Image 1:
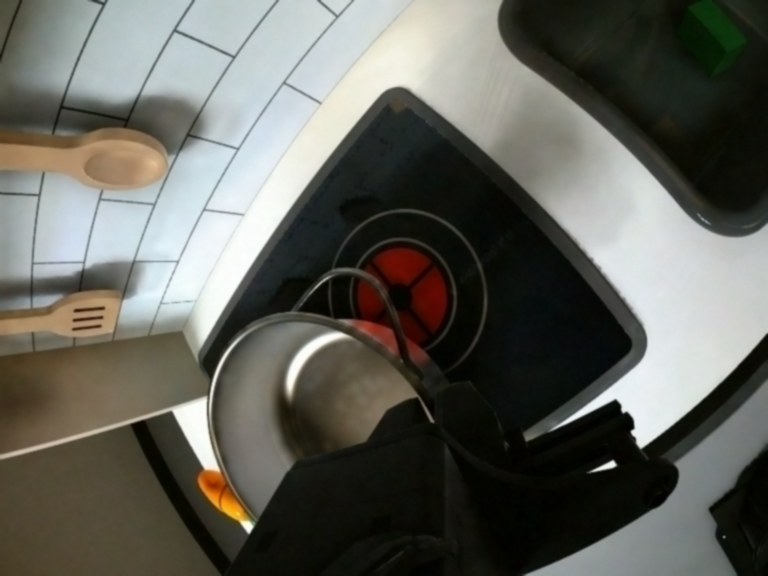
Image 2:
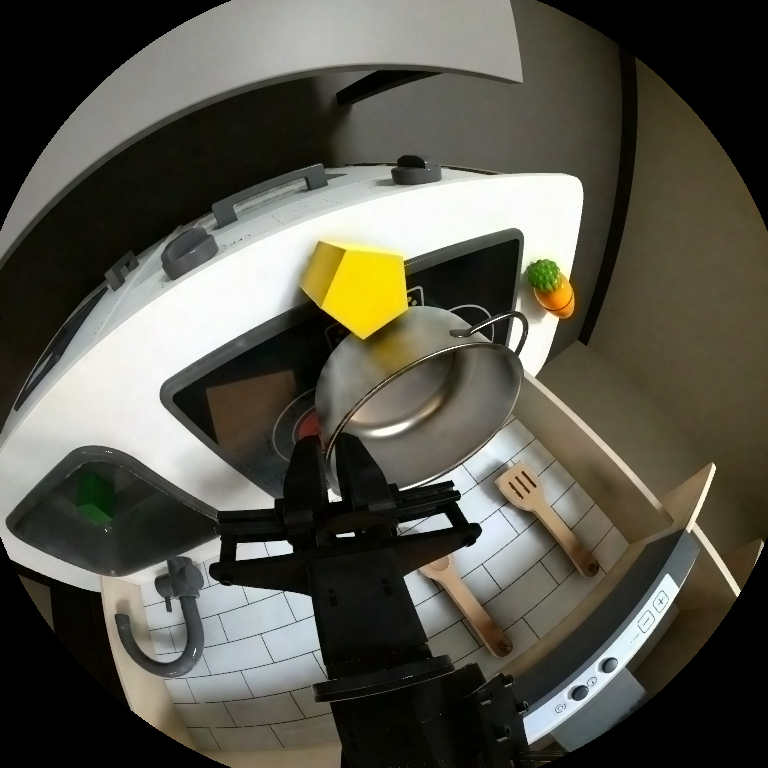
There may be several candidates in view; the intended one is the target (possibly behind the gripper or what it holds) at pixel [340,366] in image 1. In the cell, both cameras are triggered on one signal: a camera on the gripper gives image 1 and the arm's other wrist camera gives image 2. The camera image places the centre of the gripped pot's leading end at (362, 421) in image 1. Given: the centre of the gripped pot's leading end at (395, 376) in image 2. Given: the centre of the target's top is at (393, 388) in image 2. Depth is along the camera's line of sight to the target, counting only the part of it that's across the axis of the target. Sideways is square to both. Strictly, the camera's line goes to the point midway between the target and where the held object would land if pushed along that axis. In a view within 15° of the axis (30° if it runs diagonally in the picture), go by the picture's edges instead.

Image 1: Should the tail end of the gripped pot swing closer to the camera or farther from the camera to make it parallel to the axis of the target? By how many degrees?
7° farther

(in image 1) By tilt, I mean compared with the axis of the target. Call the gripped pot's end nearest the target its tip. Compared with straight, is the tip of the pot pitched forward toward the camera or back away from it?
The tip is pitched back away from the camera.

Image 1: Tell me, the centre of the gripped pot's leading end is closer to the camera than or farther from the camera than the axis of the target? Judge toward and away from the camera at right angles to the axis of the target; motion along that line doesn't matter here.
closer

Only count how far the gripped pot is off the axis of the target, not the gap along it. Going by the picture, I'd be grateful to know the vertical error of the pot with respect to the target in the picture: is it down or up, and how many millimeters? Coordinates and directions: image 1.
Down, 32.7 mm
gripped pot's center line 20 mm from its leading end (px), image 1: (344, 435)
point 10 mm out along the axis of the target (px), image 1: (330, 370)
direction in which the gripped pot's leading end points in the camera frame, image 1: [0.38, 0.00, 0.92]
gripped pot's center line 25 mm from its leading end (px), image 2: (413, 403)
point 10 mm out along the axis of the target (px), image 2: (399, 396)
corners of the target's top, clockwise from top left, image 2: (168, 397), (520, 237), (497, 383), (292, 504)
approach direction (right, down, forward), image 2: [-0.49, -0.61, 0.62]
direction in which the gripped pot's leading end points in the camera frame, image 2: [-0.38, -0.65, 0.66]
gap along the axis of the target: 18.3 mm
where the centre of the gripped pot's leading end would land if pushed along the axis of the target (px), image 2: (381, 360)
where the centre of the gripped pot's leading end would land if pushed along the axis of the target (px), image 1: (379, 409)
